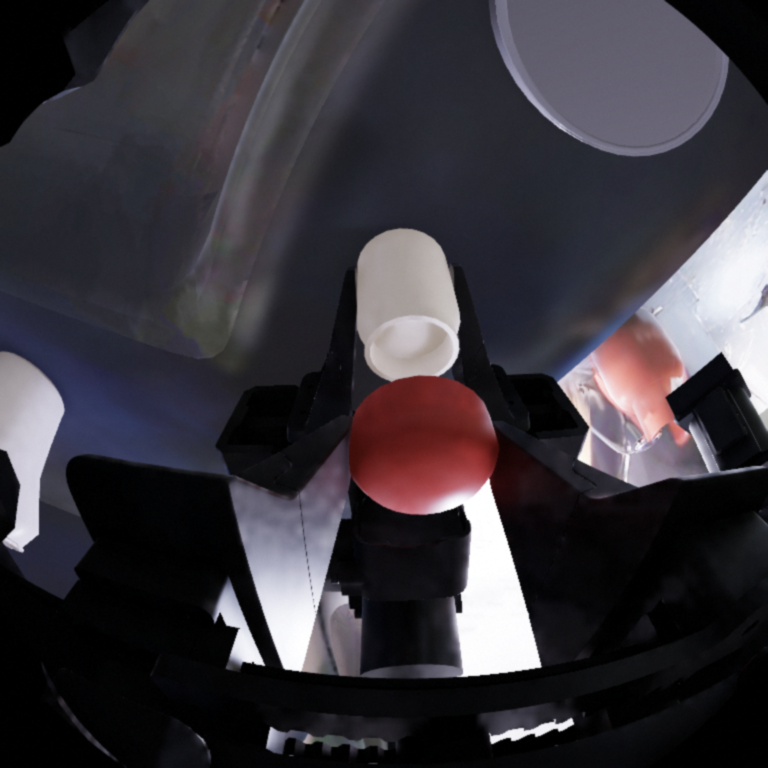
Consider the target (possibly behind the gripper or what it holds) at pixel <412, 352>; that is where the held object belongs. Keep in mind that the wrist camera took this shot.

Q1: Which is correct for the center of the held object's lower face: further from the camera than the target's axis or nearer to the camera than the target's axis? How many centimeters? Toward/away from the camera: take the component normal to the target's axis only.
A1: further, 0.02 cm
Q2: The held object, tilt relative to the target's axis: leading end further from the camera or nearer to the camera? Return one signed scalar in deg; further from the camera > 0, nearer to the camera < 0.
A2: 15
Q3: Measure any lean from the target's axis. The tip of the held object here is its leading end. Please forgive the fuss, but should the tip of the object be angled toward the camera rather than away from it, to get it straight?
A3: Yes
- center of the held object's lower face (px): [421, 434]
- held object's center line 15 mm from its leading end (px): [424, 471]
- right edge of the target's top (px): [459, 347]
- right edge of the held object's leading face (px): [490, 427]
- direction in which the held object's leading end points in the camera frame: [0.02, -0.56, 0.83]
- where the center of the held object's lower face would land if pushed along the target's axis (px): [412, 353]
